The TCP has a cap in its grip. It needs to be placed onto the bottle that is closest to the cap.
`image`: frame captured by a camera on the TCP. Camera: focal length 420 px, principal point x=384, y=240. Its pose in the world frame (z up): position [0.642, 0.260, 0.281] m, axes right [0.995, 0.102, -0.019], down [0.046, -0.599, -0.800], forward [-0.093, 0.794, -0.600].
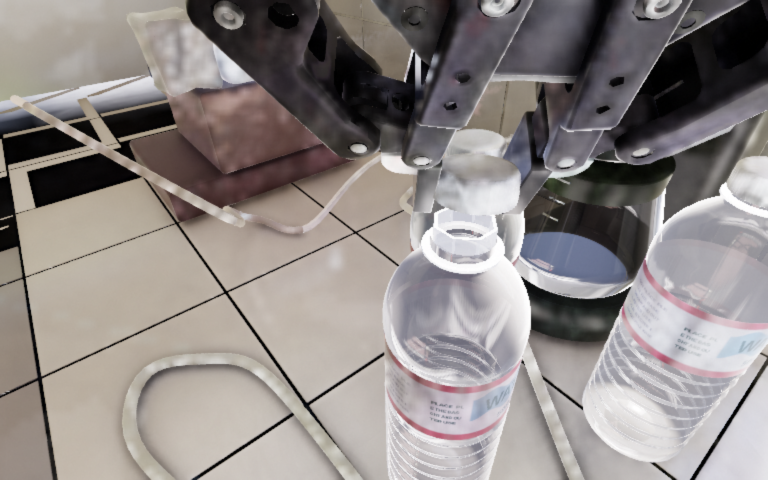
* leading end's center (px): x=474, y=196
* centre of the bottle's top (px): x=465, y=221
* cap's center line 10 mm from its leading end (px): x=477, y=170
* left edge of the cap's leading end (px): x=432, y=192
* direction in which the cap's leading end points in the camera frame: [-0.02, 0.86, 0.51]
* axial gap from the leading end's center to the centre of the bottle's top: 10.8 mm
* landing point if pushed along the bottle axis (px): x=470, y=221
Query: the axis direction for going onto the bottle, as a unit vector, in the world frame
[0.00, 0.00, -1.00]
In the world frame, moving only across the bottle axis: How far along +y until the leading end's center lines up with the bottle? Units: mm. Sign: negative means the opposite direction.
0.1
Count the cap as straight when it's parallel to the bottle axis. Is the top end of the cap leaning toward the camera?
No
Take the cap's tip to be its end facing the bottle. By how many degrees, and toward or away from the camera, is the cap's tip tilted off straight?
6 degrees, toward the camera.
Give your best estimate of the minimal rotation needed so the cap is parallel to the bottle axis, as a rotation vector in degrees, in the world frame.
[6, -2, 0]
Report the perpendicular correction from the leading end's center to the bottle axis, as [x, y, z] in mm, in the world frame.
[-2.1, 0.1, 0.0]
